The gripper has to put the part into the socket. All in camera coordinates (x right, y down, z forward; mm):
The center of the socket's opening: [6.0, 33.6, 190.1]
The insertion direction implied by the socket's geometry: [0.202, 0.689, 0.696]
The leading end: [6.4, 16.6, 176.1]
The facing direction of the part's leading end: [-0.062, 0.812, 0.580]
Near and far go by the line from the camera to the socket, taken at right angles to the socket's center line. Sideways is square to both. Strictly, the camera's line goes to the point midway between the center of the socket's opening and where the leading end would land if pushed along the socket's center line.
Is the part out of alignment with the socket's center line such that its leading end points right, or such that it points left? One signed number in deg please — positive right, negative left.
-17
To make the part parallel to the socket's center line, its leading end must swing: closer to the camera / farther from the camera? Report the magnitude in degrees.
Farther, 7°
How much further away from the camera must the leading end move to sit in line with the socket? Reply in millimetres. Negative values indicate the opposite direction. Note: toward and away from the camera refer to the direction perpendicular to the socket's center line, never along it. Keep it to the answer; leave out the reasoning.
-1
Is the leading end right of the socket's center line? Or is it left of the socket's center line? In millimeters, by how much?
Right, 5 mm
